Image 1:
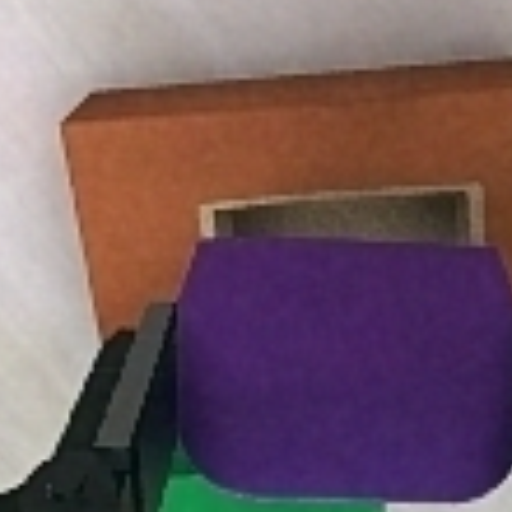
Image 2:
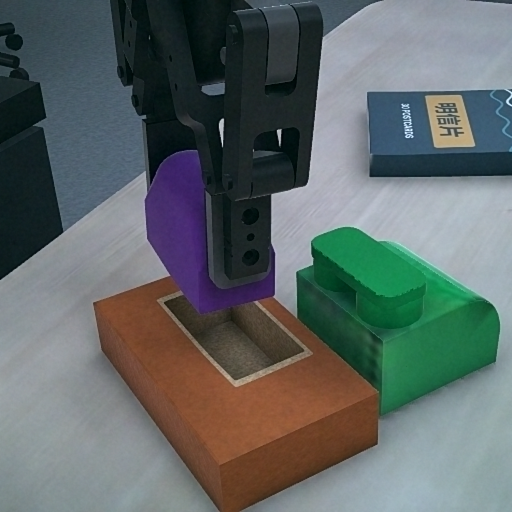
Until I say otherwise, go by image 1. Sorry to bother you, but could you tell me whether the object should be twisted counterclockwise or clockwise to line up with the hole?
Counterclockwise

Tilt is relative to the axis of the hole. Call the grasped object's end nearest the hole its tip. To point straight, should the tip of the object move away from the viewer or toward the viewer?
away

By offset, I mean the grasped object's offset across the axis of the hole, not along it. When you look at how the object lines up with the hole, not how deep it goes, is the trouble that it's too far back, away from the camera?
No

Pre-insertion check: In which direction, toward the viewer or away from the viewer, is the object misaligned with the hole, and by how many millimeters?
Toward the viewer, 8.1 mm

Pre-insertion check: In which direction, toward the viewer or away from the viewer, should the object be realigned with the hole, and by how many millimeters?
Away from the viewer, 8.1 mm
